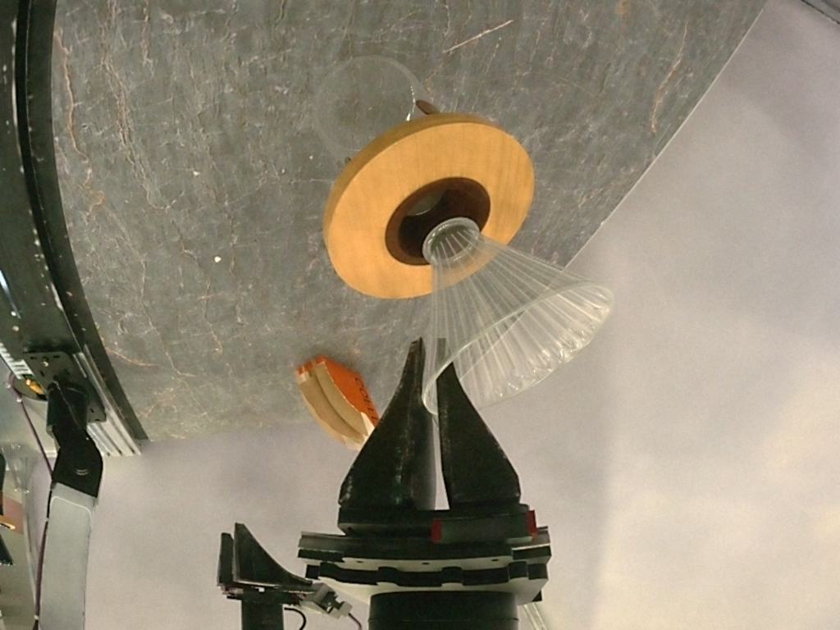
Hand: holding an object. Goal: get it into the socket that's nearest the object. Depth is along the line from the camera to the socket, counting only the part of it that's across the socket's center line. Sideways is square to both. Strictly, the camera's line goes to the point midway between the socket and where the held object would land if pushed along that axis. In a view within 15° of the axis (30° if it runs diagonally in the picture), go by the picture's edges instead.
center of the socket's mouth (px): (440, 225)
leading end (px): (450, 241)
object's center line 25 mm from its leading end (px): (471, 272)
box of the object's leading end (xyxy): [422, 216, 477, 263]
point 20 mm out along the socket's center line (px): (456, 251)
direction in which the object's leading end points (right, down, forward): [-0.37, -0.76, 0.54]
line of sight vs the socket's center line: 49.7°
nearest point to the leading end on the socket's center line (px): (443, 230)
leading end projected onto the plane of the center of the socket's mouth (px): (447, 236)
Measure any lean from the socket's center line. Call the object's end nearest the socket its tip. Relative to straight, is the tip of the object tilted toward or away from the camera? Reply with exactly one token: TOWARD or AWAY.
AWAY
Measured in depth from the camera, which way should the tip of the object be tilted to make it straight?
Toward the camera
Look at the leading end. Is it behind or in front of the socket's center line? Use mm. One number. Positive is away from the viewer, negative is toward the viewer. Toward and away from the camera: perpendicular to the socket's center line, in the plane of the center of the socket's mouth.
10.9
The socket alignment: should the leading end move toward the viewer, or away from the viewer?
toward
